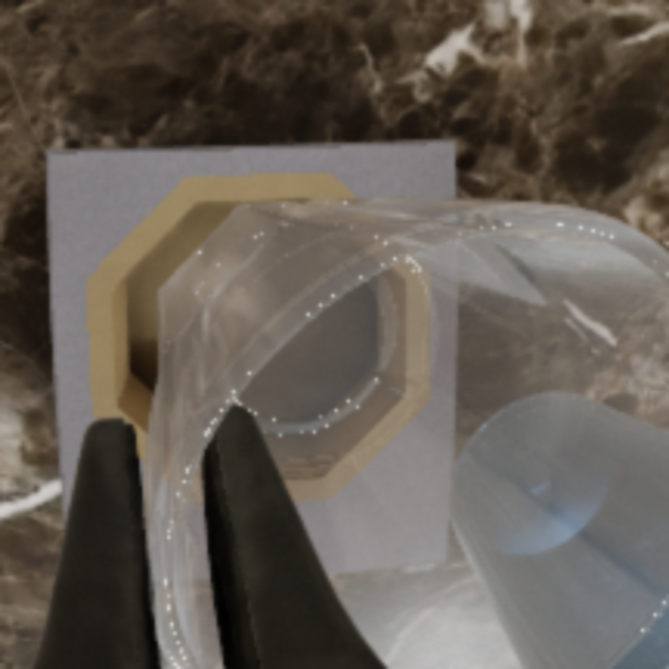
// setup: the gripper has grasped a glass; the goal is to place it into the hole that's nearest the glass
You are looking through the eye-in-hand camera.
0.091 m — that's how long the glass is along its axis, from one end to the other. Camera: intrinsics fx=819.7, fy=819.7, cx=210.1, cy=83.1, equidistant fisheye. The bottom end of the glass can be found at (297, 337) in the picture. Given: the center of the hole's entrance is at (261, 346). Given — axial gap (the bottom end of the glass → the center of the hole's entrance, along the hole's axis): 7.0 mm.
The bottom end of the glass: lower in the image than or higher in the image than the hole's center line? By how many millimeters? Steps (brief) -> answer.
Leading end at (297, 337), hole at (261, 346)
Gap along the axis ≈ 7.0 mm
Pushed straight in, it lands at (294, 330)
Its miss has a component of 15.1 px toward the top of the picture
Scale that way ≈ 4.17 px/mm
Offset = 15.1 / 4.17 = 3.6 mm
Answer: 3.6 mm higher

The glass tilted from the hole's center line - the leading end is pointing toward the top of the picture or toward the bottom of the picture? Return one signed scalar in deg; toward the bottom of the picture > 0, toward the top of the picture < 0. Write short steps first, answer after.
Leading end at (297, 337)
50 mm back along its center line: (376, 420)
If it were straight, that would be at (331, 401)
The difference has a component of 22.2 px toward the bottom of the picture
At about 5.65 px/mm, that's 22.2 / 5.65 = 3.9 mm
Its back end leans asin(3.9 / 50) = 4° that way, so its leading end points toward the top of the picture
Answer: -4

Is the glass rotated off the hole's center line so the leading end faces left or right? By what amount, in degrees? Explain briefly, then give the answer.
Leading end at (297, 337)
50 mm back along its center line: (376, 420)
If it were straight, that would be at (331, 401)
The difference has a component of 46.7 px right
At about 5.97 px/mm, that's 46.7 / 5.97 = 7.8 mm
Its back end leans asin(7.8 / 50) = 9° that way, so its leading end points left
Answer: 9° left
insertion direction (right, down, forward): [-0.01, 0.09, 1.00]
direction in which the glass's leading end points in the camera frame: [-0.16, 0.01, 0.99]
